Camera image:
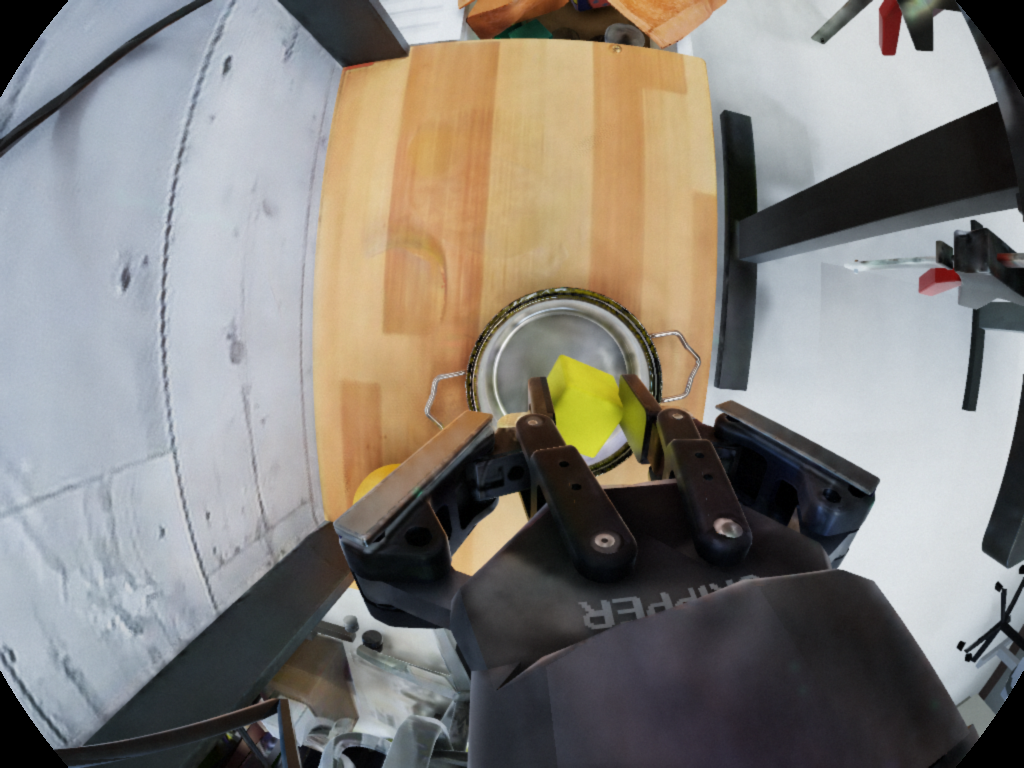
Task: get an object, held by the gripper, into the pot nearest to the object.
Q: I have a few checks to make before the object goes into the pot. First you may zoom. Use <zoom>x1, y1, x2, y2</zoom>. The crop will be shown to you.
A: <zoom>320, 210, 720, 610</zoom>
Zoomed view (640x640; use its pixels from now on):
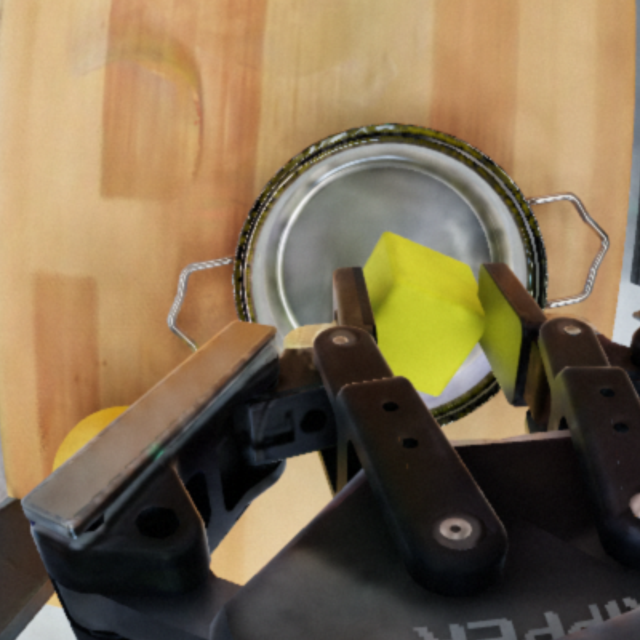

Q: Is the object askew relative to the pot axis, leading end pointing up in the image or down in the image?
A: Up

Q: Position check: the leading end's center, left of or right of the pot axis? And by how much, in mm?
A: 3.6 mm right

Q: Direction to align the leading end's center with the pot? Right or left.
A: Left

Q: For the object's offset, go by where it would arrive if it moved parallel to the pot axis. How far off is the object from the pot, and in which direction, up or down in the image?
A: 1.7 mm up

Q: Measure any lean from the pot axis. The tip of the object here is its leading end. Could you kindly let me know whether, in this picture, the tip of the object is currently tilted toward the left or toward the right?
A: The tip is tilted toward the left.

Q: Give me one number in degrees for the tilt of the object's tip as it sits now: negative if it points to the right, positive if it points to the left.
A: +5.3°
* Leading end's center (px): (405, 286)
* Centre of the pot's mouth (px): (391, 285)
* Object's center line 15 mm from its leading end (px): (412, 314)
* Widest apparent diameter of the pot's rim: 304 px
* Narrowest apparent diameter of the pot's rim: 299 px
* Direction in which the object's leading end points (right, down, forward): [0.00, -0.51, 0.86]
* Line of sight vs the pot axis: 10.2°
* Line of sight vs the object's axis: 32.3°

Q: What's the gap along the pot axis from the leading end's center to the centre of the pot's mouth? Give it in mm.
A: Unclear from nearly end-on: roughly 2 to 23 mm. A look from the side would help.
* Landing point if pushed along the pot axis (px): (403, 280)
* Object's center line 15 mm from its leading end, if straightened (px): (408, 295)
